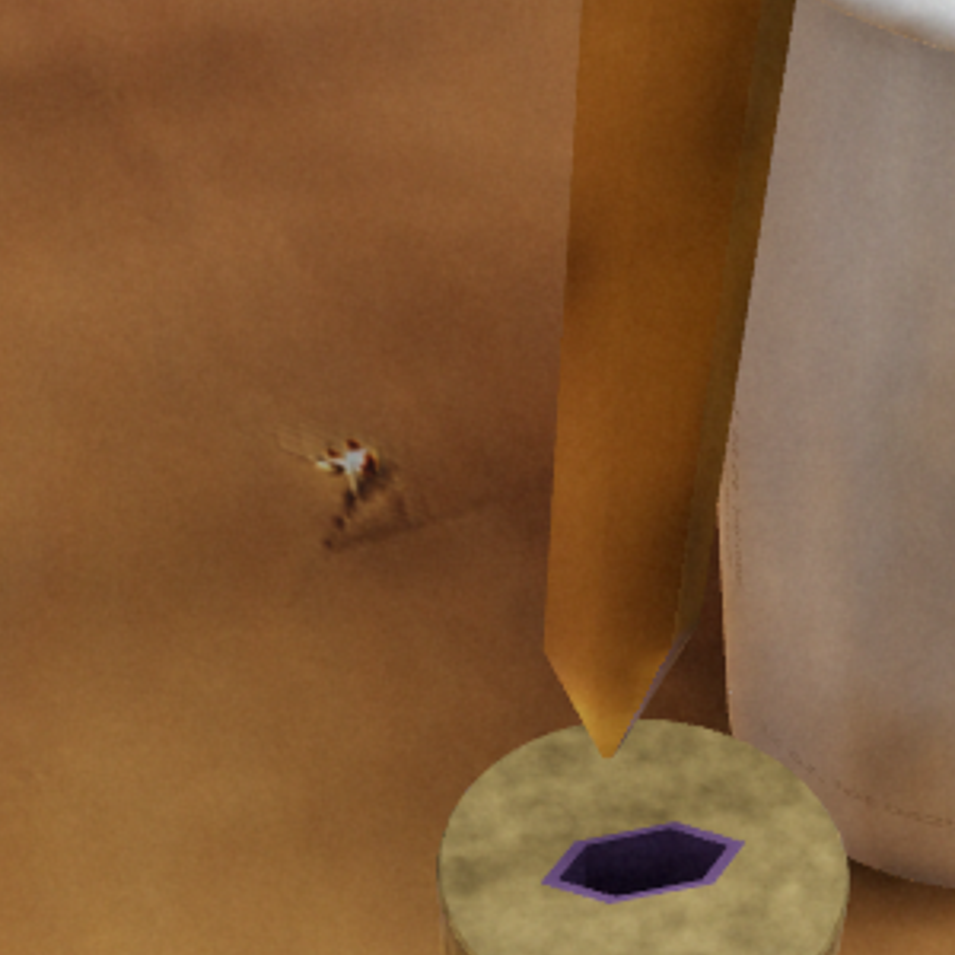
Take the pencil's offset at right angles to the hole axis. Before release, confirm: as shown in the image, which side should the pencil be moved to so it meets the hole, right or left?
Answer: Right

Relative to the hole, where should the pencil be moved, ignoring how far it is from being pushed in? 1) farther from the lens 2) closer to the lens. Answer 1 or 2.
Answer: 2

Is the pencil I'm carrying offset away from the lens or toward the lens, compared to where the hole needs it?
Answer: It's offset away from the lens.

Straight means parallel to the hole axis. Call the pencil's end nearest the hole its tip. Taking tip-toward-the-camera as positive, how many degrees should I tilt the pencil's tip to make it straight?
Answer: 7.5 degrees

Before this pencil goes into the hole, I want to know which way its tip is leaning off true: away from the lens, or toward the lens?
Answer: Away from the lens

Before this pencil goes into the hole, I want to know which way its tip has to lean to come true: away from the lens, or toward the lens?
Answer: Toward the lens

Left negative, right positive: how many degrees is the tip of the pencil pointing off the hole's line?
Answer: -2.5°

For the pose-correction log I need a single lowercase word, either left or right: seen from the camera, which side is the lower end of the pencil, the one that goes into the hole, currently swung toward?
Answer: left
